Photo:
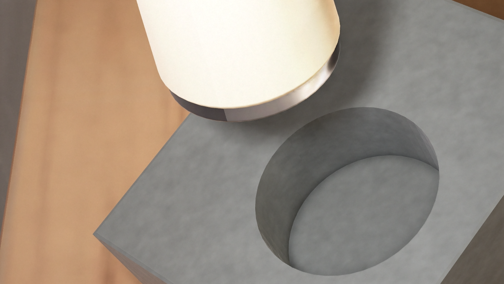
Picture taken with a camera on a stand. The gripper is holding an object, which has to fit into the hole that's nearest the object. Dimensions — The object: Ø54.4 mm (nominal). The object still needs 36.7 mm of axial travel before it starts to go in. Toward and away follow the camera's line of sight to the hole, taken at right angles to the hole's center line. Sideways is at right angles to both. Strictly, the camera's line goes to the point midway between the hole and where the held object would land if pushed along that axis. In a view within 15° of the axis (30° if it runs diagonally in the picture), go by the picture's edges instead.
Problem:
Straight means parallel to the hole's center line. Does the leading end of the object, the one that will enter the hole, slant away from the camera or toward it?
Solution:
toward
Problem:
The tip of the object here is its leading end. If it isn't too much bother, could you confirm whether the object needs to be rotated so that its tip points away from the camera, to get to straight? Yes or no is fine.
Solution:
Yes
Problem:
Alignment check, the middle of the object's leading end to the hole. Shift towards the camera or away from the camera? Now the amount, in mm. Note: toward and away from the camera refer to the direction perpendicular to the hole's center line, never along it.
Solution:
31 mm towards
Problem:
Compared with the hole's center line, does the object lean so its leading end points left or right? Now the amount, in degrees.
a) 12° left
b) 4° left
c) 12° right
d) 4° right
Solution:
a
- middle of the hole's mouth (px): (344, 188)
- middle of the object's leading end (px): (252, 58)
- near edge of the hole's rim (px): (390, 257)
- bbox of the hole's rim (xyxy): [255, 107, 439, 275]
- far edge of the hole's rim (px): (304, 125)
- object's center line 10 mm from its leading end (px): (244, 32)
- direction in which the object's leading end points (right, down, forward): [0.22, 0.69, 0.69]
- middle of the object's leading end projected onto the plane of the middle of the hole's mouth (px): (296, 125)
